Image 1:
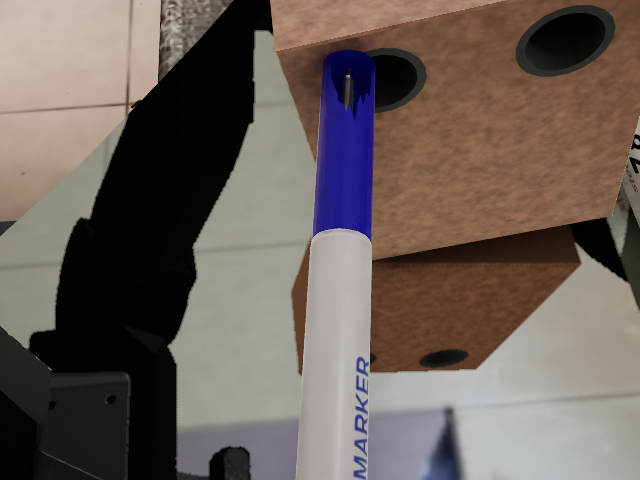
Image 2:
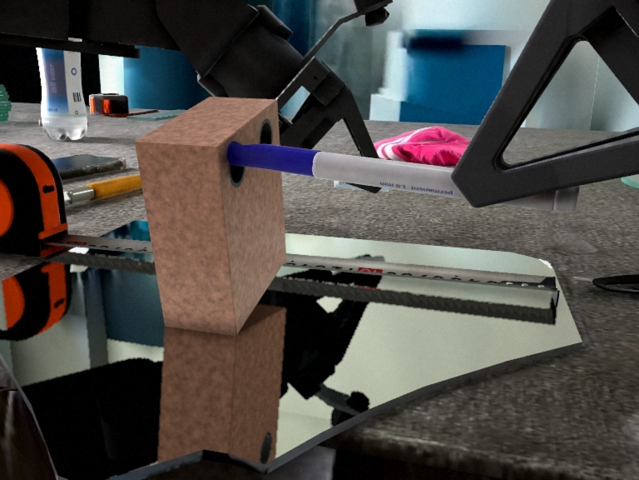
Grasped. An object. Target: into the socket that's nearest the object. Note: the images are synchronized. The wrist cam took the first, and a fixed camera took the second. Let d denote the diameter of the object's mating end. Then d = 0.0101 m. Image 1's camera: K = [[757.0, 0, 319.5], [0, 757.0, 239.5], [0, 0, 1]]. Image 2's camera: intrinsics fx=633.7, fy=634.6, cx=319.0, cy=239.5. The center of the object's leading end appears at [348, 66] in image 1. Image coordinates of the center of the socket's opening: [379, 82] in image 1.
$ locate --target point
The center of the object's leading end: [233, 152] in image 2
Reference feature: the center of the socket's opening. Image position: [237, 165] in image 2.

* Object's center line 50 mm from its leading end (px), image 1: [338, 306]
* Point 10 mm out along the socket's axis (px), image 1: [386, 121]
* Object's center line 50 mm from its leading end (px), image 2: [345, 167]
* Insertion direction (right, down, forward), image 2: [-0.97, -0.09, 0.24]
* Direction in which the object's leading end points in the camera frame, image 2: [-0.91, -0.16, 0.37]
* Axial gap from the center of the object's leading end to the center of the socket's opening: 0.9 mm
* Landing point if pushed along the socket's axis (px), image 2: [231, 152]
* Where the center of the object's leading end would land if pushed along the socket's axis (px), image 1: [348, 62]

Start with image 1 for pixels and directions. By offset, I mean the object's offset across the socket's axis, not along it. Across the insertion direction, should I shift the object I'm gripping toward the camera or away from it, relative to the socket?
I should shift it away from the camera.

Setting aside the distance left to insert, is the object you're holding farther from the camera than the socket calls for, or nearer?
Nearer

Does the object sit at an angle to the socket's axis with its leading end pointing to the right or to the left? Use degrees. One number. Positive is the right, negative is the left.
9

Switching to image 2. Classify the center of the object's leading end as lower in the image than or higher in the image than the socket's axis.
Higher

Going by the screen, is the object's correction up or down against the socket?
The correction is down on the screen.

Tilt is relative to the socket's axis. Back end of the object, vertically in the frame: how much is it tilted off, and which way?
3°, down

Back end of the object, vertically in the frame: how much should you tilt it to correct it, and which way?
3°, up

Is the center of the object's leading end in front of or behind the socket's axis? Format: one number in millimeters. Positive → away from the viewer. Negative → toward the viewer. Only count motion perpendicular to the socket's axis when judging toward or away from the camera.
-7.4

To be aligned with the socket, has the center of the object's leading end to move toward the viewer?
No
